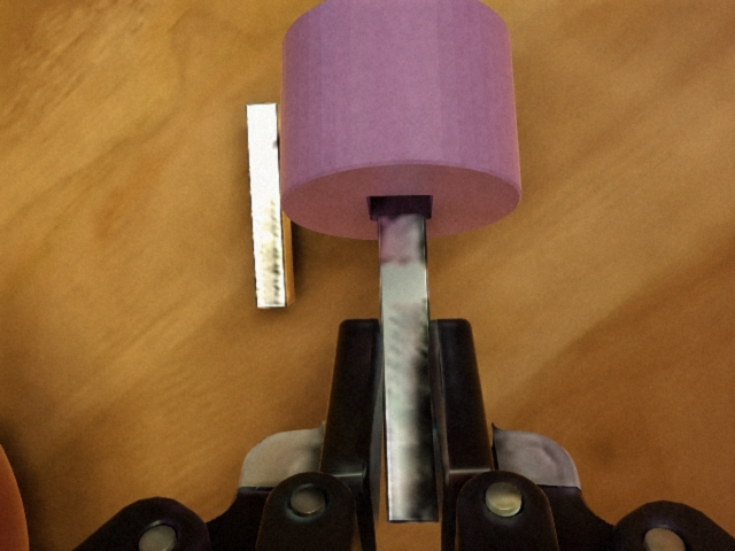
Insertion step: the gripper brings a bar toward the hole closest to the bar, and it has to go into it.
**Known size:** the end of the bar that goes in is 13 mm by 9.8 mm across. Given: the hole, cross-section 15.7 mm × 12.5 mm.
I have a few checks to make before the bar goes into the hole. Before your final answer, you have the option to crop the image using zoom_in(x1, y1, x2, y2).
zoom_in(170, 100, 550, 480)
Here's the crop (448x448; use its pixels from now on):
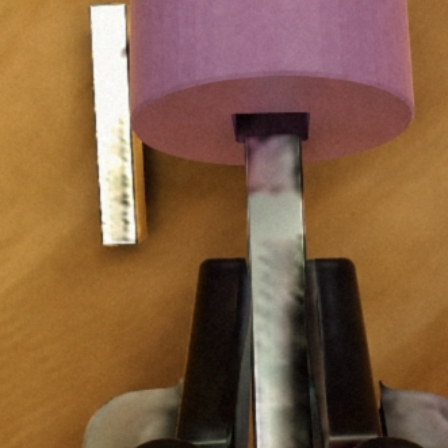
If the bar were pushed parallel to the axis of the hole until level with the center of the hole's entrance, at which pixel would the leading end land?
[273, 138]
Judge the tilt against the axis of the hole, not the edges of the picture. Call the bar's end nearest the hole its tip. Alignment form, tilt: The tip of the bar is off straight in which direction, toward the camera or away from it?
The tip is off straight by 2° away from the camera.
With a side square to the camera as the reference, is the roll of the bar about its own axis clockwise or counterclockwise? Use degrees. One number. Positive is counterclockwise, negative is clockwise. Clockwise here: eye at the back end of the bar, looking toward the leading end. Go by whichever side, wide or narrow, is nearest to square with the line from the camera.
+1
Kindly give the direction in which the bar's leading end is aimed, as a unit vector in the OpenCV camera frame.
[0.00, -0.97, 0.26]
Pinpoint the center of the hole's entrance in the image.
[271, 127]
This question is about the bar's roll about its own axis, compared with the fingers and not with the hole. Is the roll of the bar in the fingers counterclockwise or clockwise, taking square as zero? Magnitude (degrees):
counterclockwise, 1°
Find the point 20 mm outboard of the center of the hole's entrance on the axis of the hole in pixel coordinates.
[275, 247]
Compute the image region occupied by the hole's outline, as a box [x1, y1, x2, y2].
[230, 110, 310, 143]
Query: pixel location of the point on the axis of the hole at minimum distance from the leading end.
[271, 135]
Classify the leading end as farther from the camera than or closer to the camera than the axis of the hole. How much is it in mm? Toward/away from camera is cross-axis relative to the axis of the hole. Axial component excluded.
farther, 5.9 mm
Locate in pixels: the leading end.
[273, 146]
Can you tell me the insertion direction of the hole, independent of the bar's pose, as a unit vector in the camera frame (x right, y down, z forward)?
[-0.02, -0.97, 0.22]
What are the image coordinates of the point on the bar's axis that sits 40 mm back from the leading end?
[277, 383]
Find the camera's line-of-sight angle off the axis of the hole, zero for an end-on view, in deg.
72°
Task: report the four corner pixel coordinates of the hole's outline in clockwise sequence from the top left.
[230, 113], [310, 110], [307, 140], [236, 143]
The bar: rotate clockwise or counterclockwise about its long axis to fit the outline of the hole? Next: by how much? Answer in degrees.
clockwise, 1°
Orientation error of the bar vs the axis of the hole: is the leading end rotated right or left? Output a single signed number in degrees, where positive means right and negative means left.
+1
